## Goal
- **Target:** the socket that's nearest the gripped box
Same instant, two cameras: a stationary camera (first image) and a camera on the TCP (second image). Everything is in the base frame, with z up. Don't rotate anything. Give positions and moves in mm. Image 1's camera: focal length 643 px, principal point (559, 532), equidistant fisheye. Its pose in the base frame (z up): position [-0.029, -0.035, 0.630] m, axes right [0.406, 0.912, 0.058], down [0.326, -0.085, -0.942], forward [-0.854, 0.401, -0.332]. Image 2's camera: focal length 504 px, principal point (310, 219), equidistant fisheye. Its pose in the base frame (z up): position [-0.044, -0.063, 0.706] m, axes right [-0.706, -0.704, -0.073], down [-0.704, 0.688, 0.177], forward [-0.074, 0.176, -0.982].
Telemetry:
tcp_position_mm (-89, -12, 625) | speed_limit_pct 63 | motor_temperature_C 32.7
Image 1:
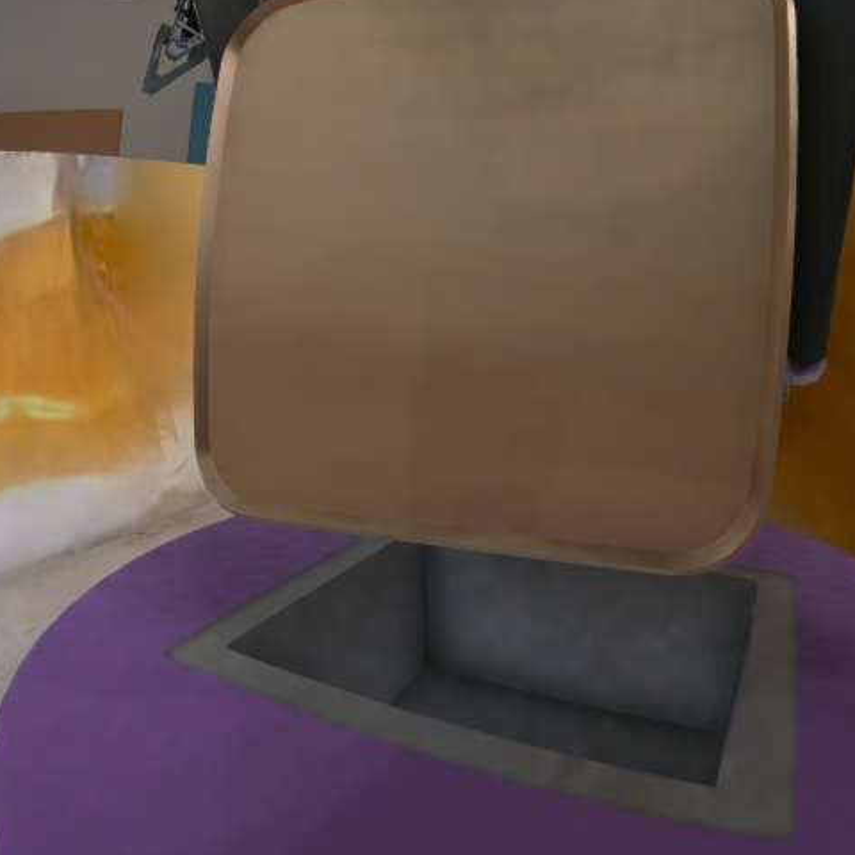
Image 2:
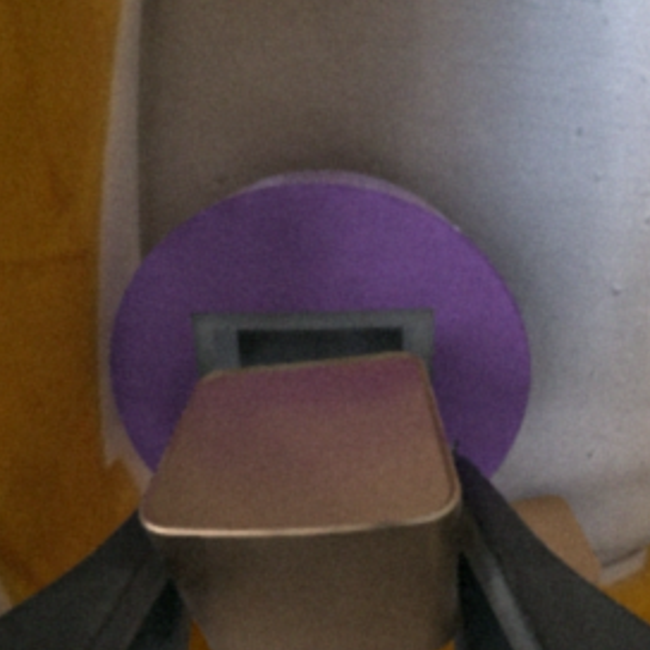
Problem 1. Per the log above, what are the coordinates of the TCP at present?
(-89, -12, 625)
